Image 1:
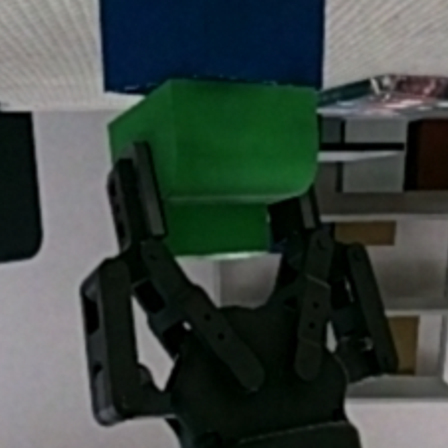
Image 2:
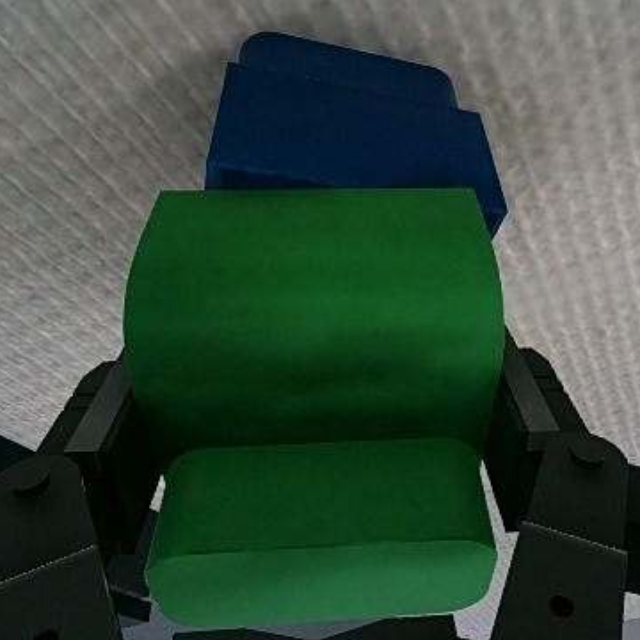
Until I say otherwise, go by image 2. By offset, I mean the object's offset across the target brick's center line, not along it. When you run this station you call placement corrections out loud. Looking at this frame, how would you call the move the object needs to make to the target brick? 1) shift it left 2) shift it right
2
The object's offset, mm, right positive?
-2.5 mm
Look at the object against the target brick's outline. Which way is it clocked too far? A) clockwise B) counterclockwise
B
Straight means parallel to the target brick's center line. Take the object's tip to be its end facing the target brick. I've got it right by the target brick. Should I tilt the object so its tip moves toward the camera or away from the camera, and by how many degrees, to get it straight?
Tip toward the camera, 9°
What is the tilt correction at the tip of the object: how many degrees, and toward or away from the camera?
9° toward the camera
